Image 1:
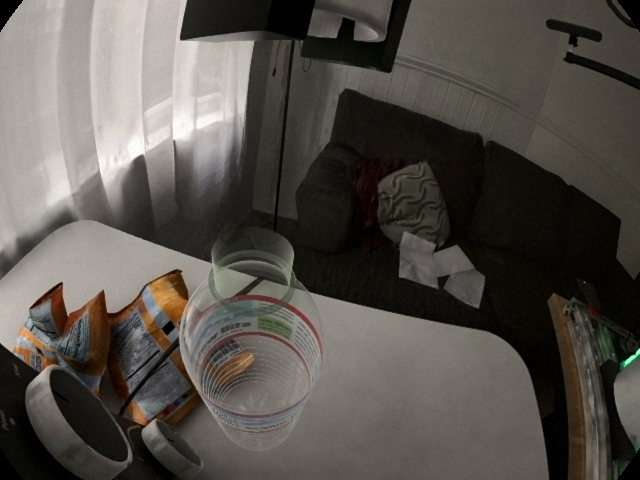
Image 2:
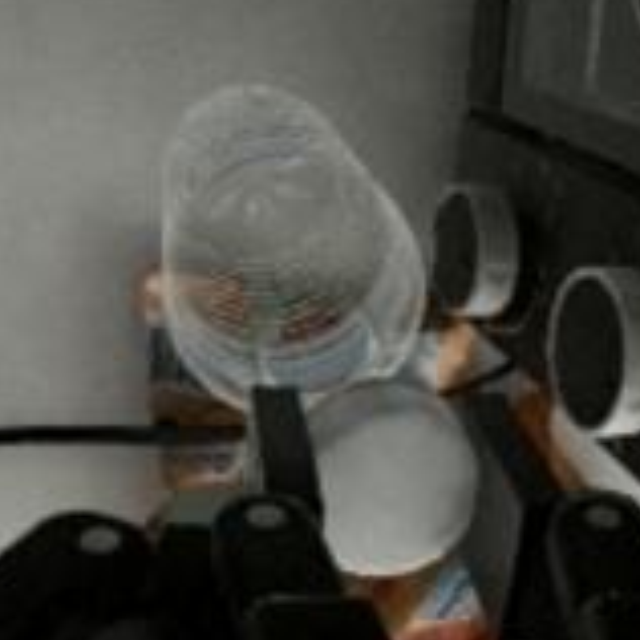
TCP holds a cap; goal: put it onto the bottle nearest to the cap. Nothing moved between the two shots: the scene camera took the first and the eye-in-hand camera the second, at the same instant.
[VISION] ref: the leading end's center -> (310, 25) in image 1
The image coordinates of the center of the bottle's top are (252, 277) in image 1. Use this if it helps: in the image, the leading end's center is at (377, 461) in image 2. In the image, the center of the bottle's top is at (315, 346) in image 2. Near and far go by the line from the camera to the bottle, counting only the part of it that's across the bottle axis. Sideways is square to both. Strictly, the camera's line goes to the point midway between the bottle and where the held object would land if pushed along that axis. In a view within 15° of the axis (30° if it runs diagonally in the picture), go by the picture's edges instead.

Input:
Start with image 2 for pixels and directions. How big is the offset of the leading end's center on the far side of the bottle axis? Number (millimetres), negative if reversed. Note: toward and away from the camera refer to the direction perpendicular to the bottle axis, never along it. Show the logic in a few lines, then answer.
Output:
Image 2: leading end at (377, 461), bottle at (315, 346)
Image 1: leading end at (310, 25), bottle at (252, 277)
Let g be the gap along the axis, d the offset away from image 2's camera, and s the offset to the right in image 2
s ≈ 3.1 mm
In image 2 it looks 19.0 mm out along the axis: 0.39 g + 0.92 d - 0.02 s = 19.0
In image 1 it looks 43.6 mm out along the axis: 0.7 g + 0.27 d - 0.66 s = 43.6
Solving: g = 68.4 mm, d = -8.3 mm
Answer: -8.3
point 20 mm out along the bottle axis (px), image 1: (253, 225)
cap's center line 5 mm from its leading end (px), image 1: (315, 1)
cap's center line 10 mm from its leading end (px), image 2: (388, 495)
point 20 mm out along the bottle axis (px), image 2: (329, 385)
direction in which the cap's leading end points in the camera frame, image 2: [0.00, -0.34, 0.94]
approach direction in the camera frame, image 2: [-0.02, -0.32, 0.95]
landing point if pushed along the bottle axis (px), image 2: (315, 305)
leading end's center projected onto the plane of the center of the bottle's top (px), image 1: (274, 292)
